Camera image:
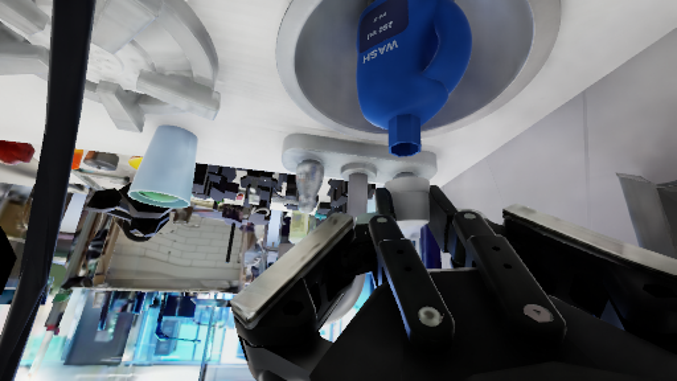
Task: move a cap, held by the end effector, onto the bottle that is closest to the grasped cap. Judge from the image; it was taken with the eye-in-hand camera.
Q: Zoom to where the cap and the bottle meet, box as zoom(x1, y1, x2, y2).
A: zoom(350, 120, 490, 260)
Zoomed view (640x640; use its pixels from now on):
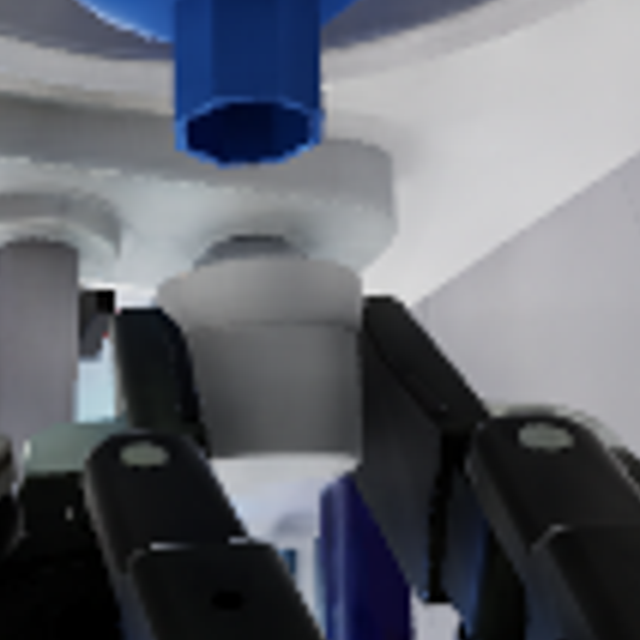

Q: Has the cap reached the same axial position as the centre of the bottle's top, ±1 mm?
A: no

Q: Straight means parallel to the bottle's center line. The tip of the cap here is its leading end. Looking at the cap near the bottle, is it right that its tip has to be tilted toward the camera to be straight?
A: No

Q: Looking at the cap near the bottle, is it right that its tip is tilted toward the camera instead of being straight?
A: Yes

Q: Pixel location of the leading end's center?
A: (255, 287)

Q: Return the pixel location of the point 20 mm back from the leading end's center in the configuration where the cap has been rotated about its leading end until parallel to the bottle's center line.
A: (260, 442)

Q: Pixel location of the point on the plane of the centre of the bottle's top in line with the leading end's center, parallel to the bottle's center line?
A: (250, 134)

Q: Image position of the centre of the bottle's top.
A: (248, 133)

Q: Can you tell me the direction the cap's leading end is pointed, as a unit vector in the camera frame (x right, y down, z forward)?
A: [-0.02, -0.96, 0.27]

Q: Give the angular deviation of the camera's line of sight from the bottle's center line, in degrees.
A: 62°

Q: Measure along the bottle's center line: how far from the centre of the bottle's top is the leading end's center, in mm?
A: 22 mm

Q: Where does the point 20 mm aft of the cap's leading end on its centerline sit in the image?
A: (268, 446)

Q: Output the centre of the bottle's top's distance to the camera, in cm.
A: 18.0 cm
